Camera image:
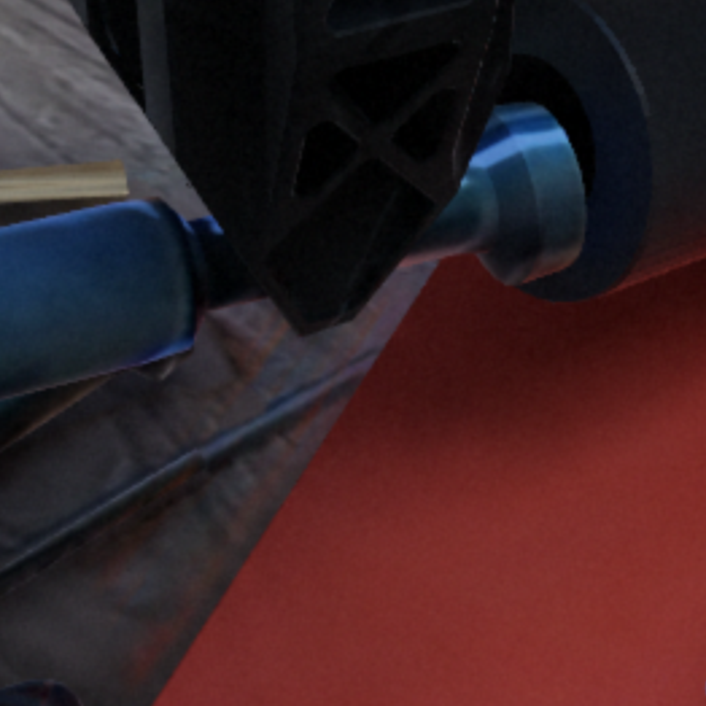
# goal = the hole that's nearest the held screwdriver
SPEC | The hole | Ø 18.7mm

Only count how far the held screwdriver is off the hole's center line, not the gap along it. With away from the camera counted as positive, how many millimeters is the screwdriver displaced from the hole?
-3 mm
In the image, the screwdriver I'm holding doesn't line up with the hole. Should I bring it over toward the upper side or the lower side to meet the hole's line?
upper
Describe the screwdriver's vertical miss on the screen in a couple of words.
Too far down
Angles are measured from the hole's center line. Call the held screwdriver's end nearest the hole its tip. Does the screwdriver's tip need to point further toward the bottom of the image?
No
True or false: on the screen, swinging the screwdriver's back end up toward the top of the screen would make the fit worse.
True
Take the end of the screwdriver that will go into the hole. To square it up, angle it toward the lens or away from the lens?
Away from the lens
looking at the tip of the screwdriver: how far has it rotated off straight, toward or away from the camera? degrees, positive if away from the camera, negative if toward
-14°
